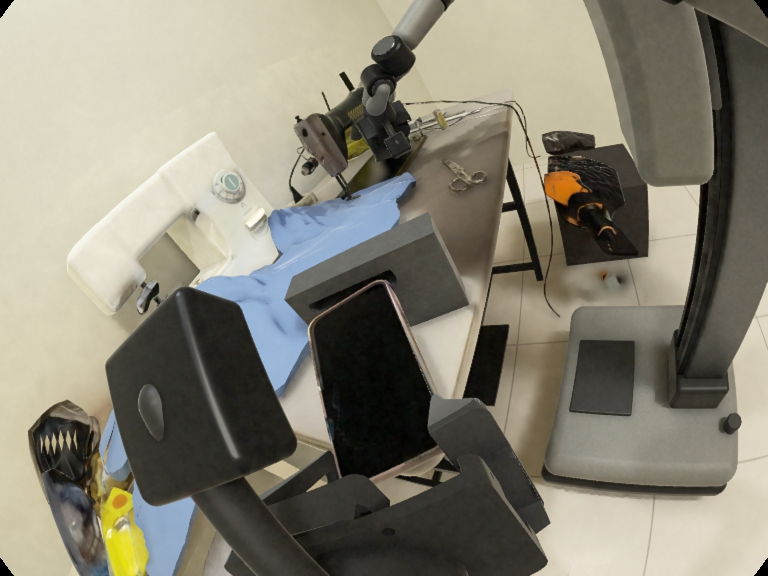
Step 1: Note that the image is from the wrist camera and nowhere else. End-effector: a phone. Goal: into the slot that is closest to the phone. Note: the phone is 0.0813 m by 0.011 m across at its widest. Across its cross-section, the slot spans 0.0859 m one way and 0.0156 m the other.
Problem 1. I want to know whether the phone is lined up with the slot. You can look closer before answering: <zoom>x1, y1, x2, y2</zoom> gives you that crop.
<zoom>150, 240, 480, 570</zoom>
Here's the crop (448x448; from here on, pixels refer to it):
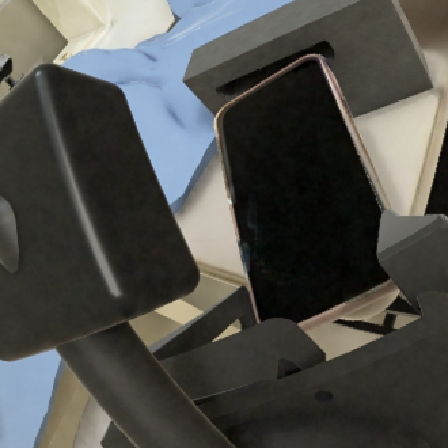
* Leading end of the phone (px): (267, 84)
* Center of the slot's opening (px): (273, 73)
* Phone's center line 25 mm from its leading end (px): (274, 111)
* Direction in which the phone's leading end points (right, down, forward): [-0.26, -0.60, 0.76]
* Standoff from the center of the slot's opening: 10 mm
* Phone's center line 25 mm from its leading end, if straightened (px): (263, 112)
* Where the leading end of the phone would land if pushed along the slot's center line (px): (268, 74)
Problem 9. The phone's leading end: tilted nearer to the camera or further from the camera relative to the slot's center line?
Further
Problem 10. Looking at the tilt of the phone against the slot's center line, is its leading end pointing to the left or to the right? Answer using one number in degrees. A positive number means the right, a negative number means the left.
-15
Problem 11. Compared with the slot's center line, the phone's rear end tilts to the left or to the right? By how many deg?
15 degrees right
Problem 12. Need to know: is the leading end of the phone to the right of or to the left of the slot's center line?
Left
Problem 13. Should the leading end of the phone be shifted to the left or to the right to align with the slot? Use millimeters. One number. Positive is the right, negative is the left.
3
